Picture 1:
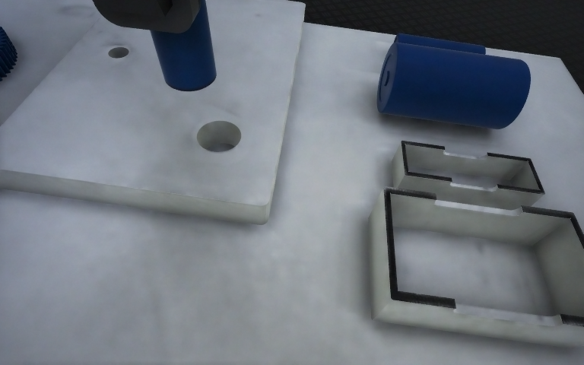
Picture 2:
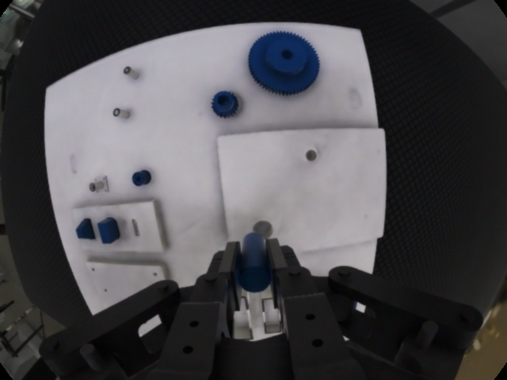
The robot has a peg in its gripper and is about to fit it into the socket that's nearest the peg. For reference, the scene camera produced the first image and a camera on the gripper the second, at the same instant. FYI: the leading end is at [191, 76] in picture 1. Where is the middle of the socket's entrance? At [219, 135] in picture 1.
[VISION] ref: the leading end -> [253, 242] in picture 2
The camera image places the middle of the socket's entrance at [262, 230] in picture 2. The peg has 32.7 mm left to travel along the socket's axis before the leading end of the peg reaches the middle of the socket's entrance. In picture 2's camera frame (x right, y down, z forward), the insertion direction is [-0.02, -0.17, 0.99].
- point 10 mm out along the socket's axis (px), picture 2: [263, 234]
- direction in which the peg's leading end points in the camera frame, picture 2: [-0.01, -0.14, 0.99]

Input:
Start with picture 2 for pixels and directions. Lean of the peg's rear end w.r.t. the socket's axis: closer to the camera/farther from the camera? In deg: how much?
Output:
2 degrees closer

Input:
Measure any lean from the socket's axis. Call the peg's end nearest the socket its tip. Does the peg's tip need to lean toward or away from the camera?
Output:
It needs to lean toward the camera.
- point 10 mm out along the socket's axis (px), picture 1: [216, 116]
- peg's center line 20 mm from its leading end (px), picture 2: [254, 255]
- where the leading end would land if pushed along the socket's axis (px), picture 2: [252, 226]
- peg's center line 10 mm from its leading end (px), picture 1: [184, 46]
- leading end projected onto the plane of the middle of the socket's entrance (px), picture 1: [203, 148]

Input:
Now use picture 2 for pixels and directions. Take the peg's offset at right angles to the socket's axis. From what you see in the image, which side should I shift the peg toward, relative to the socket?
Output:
The right

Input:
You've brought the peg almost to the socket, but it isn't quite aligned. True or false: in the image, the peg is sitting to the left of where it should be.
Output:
True

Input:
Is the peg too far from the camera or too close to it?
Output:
Too close to the camera, by 4.1 mm.

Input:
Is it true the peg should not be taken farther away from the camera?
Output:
No

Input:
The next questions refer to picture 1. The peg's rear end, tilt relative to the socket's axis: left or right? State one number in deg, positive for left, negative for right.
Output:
2

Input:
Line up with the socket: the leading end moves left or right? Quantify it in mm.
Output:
6.5 mm right
